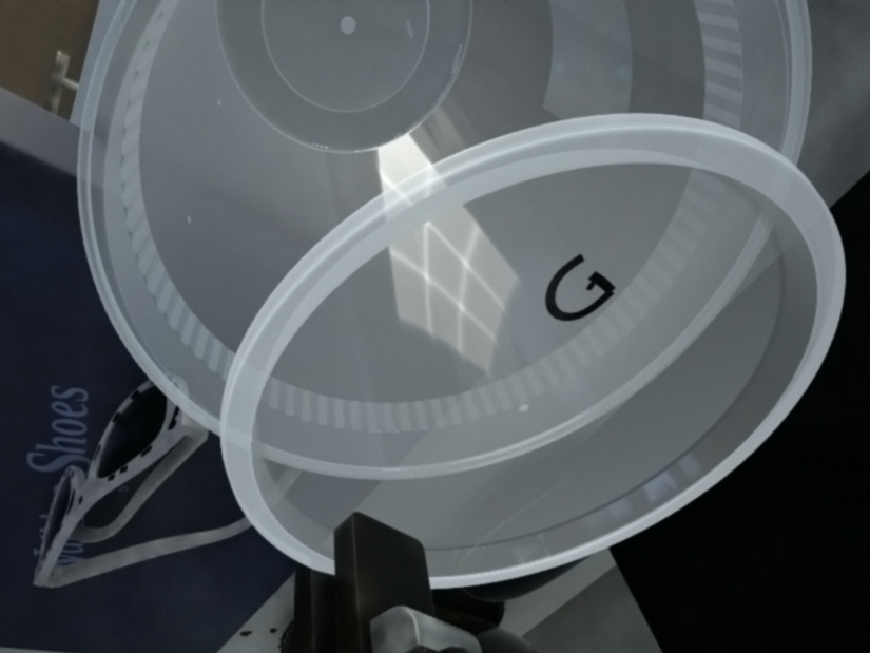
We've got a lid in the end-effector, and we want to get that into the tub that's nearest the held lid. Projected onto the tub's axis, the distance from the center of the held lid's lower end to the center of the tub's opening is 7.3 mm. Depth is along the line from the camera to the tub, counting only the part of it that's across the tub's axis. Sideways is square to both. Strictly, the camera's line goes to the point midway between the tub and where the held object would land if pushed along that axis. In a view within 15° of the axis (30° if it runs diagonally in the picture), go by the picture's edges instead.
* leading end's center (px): x=523, y=406
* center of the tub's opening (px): x=459, y=259
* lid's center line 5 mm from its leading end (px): x=531, y=424
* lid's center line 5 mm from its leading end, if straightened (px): x=531, y=424
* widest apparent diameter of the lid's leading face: 561 px
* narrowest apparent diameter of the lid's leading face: 356 px
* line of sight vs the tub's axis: 36°
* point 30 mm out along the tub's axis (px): x=517, y=377
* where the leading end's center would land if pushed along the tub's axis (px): x=511, y=381
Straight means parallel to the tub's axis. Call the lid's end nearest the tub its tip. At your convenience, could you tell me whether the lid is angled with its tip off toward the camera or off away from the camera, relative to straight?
Toward
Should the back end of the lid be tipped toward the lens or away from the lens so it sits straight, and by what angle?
Toward the lens, 2°
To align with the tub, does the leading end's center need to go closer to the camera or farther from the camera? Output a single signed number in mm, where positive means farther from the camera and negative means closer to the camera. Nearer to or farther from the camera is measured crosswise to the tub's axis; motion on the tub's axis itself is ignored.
-33.5
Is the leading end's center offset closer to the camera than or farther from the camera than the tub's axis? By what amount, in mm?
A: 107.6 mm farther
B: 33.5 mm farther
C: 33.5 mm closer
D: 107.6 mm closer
B
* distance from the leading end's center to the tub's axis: 33.5 mm
